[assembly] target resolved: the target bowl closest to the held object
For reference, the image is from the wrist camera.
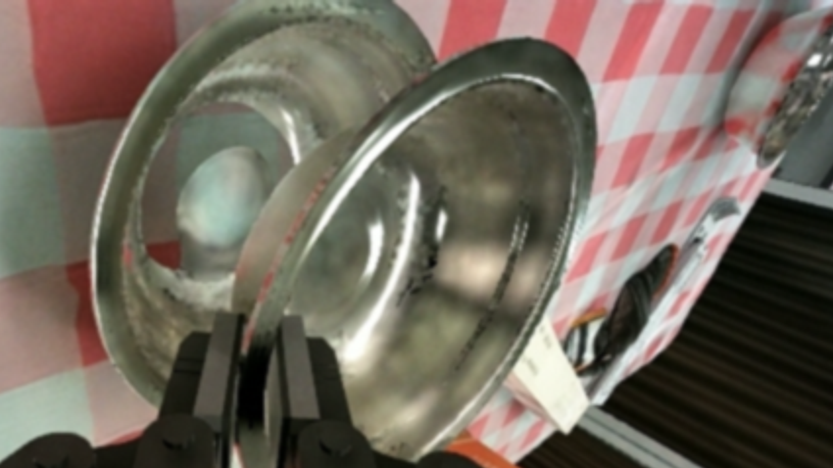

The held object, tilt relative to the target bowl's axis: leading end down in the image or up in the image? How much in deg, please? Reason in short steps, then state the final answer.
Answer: Leading end at (330, 263)
30 mm back along its center line: (401, 301)
If it were straight, that would be at (401, 302)
The difference has a component of 0.5 px up in the image
At about 3.56 px/mm, that's 0.5 / 3.56 = 0.1 mm
Its back end leans asin(0.1 / 30) = 0° that way
Answer: 0°

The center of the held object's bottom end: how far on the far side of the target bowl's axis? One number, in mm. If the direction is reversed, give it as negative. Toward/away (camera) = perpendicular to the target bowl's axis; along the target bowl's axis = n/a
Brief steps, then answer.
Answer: Leading end at (330, 263), target bowl at (301, 248)
Gap along the axis ≈ 1.6 mm
Pushed straight in, it lands at (327, 261)
Its miss has a component of 28.4 px farther from the camera
Scale that way ≈ 2.05 px/mm
Offset = 28.4 / 2.05 = 13.9 mm
Answer: 13.9

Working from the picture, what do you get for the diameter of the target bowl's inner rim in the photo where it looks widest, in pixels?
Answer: 416 px

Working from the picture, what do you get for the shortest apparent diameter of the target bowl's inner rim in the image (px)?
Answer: 282 px

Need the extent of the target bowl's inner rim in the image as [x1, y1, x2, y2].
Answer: [121, 19, 434, 412]

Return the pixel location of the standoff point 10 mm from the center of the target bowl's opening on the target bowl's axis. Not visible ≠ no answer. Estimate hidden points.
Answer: (323, 260)
